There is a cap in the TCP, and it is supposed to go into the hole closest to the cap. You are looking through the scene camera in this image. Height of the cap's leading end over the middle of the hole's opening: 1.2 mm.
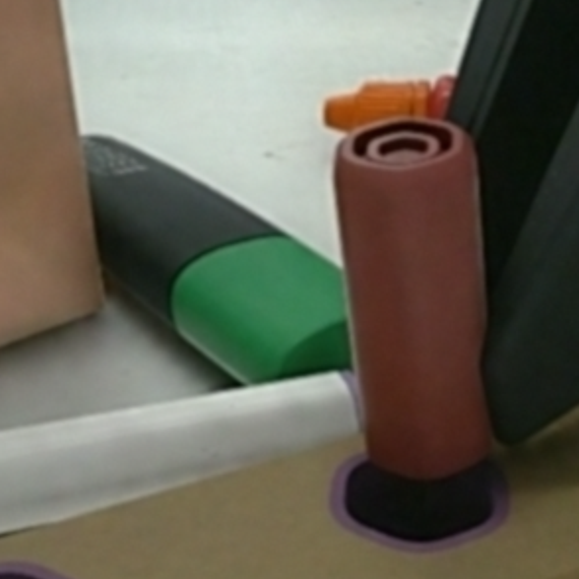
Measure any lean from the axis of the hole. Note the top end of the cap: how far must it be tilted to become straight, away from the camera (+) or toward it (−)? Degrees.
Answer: 6°
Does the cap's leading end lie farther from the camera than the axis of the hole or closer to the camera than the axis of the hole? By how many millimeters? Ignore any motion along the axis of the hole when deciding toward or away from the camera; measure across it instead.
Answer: Farther, 7.1 mm
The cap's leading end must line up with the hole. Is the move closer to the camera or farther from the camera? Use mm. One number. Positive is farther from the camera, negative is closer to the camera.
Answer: -7.1
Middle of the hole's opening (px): [420, 492]
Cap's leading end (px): [429, 438]
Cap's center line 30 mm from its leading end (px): [403, 148]
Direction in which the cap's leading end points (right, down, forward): [0.04, 0.80, 0.61]
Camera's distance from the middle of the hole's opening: 9.9 cm
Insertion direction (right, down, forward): [-0.05, 0.85, 0.52]
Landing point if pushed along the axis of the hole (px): [429, 448]
